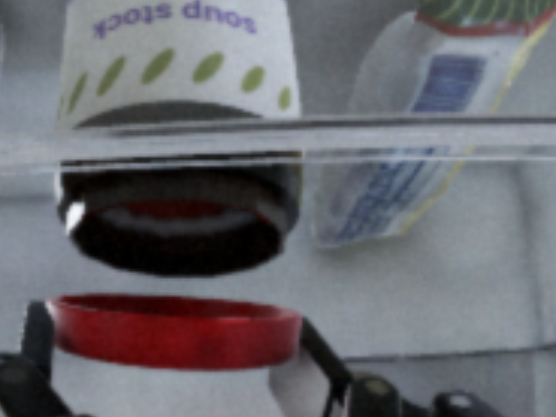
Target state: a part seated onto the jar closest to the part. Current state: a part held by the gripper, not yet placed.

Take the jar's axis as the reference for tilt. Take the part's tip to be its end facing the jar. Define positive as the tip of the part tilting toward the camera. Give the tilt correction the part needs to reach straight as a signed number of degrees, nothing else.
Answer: -20
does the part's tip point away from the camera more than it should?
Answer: no
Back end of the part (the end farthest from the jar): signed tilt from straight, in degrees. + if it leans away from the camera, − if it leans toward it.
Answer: 20°
